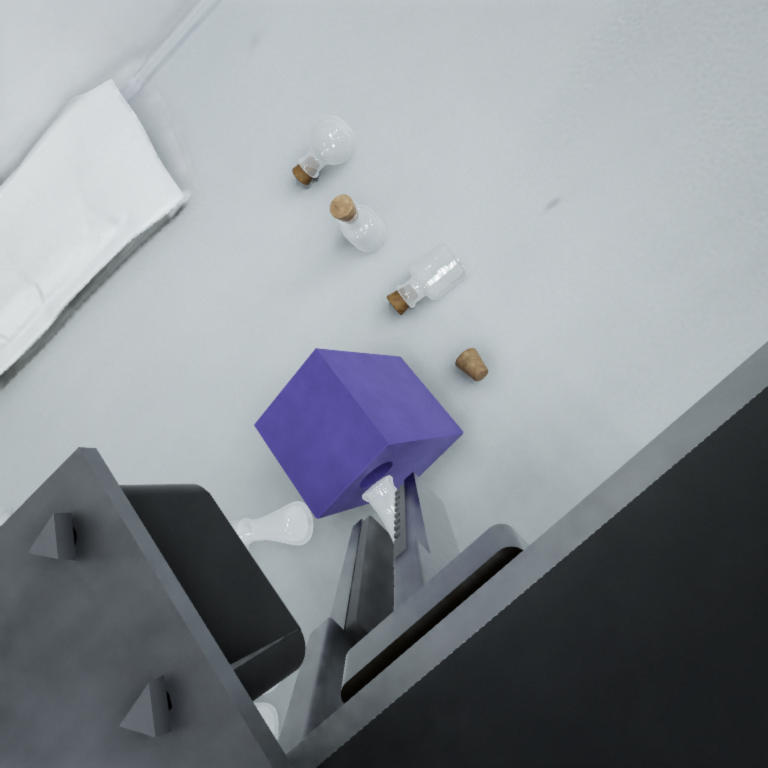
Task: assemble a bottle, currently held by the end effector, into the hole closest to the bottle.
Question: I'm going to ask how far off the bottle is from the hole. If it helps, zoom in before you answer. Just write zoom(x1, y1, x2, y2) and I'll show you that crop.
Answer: zoom(330, 430, 430, 530)
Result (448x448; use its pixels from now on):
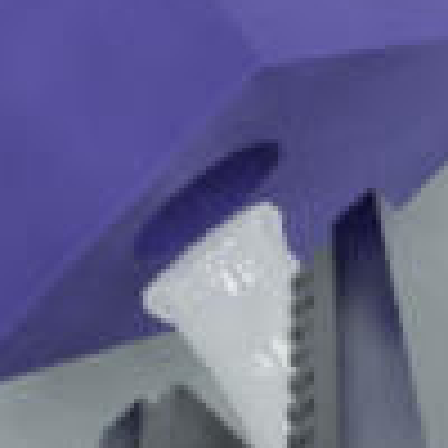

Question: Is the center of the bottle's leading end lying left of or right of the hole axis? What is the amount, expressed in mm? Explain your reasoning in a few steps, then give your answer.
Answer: Leading end at (203, 247), hole at (206, 200)
Gap along the axis ≈ 3.2 mm
Pushed straight in, it lands at (174, 207)
Its miss has a component of 29.0 px left
Scale that way ≈ 15.53 px/mm
Offset = 29.0 / 15.53 = 1.9 mm
Answer: Left, 1.9 mm

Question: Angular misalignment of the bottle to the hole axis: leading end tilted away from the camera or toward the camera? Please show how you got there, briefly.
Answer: If it were straight, the bottle would be seen about 76° from end-on
It's seen about 83° from end-on
Its tail end leans 83 - 76 = 7° away from the camera, so its leading end points toward the camera
Answer: Toward

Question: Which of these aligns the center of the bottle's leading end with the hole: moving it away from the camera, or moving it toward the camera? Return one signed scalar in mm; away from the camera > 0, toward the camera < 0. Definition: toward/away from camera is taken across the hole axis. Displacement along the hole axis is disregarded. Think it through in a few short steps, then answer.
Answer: Leading end at (203, 247), hole at (206, 200)
Gap along the axis ≈ 3.2 mm
Pushed straight in, it lands at (174, 207)
Its miss has a component of 14.0 px toward the camera
Scale that way ≈ 4.11 px/mm
Offset = 14.0 / 4.11 = 3.4 mm
Answer: 3.4
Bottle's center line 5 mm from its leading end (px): (250, 310)
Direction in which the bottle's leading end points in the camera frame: [-0.60, -0.76, 0.26]
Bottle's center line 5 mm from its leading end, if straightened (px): (249, 309)
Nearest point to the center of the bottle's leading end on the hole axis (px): (235, 240)
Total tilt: 7°
